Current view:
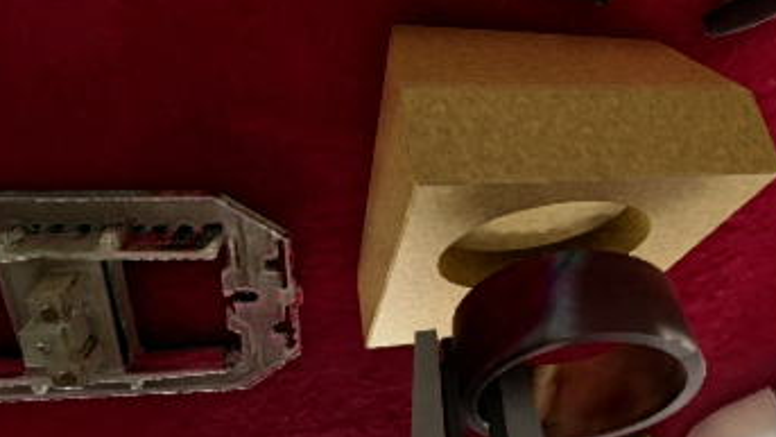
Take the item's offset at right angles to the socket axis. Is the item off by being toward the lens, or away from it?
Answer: Toward the lens, 5 mm.

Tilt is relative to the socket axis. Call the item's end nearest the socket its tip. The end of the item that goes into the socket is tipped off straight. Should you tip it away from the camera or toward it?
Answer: toward

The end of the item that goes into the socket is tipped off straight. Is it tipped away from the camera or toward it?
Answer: away
